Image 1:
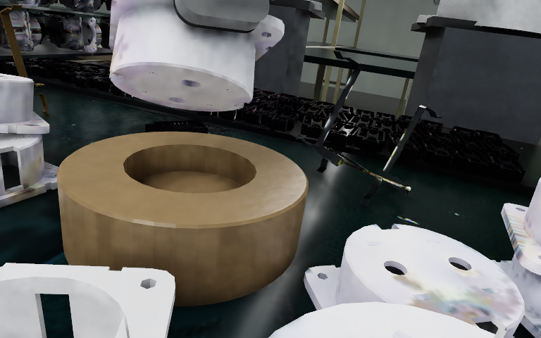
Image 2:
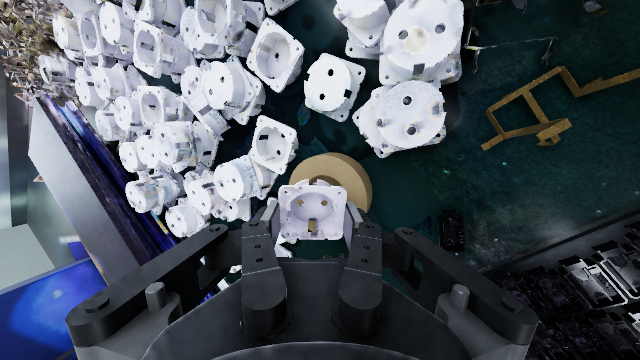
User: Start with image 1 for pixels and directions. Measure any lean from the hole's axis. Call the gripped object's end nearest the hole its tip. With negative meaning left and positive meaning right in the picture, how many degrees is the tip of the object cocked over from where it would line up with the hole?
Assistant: -4°
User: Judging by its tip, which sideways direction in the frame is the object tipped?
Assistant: Left
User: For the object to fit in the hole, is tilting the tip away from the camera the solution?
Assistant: Yes
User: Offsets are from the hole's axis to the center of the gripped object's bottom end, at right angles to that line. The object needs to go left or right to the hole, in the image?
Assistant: Right
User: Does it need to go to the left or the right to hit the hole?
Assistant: right
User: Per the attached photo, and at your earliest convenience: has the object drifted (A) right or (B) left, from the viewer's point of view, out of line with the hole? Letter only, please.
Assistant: B
